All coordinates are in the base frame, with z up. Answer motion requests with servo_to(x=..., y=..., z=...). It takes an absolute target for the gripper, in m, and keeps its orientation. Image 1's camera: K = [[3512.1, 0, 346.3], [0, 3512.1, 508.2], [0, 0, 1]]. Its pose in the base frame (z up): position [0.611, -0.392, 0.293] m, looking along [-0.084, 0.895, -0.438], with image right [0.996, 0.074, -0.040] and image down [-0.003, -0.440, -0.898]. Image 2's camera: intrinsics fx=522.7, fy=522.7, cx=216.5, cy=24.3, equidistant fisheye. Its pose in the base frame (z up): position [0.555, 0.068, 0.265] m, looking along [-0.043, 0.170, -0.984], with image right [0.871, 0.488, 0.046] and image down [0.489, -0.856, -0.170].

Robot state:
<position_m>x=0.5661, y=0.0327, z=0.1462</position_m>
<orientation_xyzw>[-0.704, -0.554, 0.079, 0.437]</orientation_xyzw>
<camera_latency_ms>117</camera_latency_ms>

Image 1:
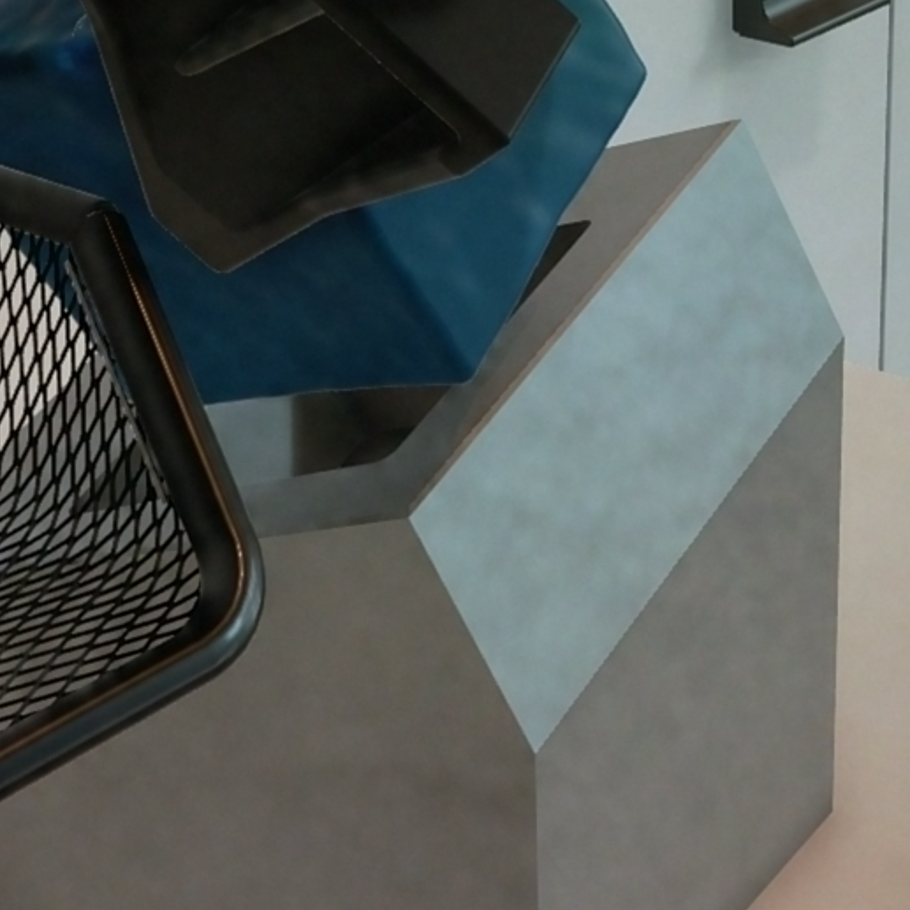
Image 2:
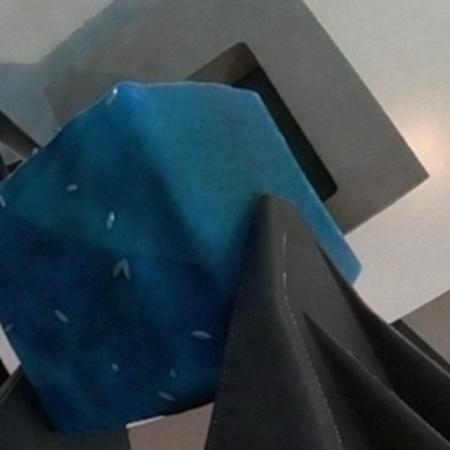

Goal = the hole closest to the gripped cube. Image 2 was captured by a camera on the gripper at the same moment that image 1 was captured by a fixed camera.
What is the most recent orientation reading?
[-0.704, -0.554, 0.079, 0.437]
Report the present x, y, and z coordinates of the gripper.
x=0.5661, y=0.0327, z=0.1462
